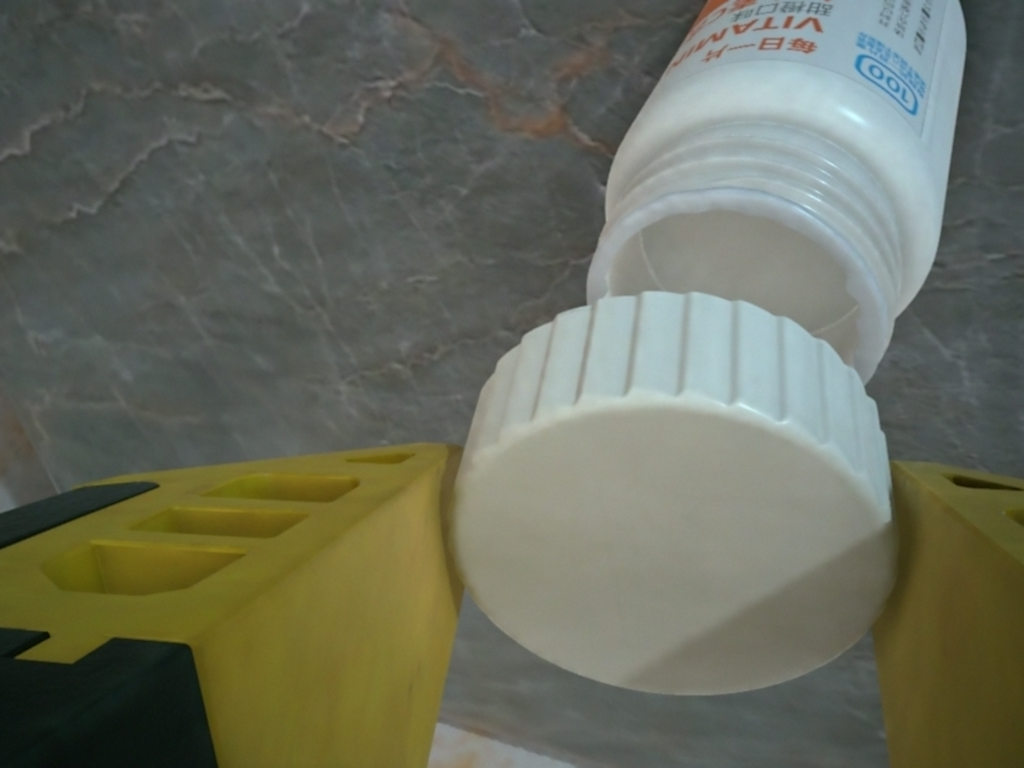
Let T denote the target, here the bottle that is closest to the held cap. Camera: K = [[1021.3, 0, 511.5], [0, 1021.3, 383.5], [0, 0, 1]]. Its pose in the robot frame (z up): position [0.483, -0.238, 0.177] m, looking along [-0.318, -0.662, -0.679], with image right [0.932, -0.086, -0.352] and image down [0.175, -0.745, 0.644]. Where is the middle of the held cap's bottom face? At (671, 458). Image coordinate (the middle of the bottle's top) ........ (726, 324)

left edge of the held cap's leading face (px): (474, 414)
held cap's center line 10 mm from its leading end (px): (666, 529)
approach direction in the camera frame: [0.35, -0.64, 0.68]
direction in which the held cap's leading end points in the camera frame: [0.17, -0.63, 0.76]
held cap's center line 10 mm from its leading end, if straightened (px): (646, 530)
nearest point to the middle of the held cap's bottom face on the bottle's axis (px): (678, 462)
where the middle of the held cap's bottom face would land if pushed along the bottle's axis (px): (720, 321)
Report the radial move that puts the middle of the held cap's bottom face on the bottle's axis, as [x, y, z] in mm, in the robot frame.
[0.8, -0.4, 0.0]
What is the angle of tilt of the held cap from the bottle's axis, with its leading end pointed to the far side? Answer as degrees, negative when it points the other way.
5
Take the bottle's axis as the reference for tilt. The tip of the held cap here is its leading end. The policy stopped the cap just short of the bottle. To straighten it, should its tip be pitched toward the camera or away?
Its tip should be pitched toward the camera.
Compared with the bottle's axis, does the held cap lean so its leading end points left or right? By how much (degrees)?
10° left
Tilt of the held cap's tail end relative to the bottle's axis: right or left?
right
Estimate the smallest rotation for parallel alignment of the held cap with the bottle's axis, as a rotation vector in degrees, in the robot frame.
[3, -11, 0]
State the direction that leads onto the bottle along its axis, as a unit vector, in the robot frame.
[0.00, 0.00, -1.00]
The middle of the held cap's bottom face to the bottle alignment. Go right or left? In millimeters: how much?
1 mm right
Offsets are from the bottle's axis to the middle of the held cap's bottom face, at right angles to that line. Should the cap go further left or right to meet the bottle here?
right
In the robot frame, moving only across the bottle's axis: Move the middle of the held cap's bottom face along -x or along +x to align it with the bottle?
+x
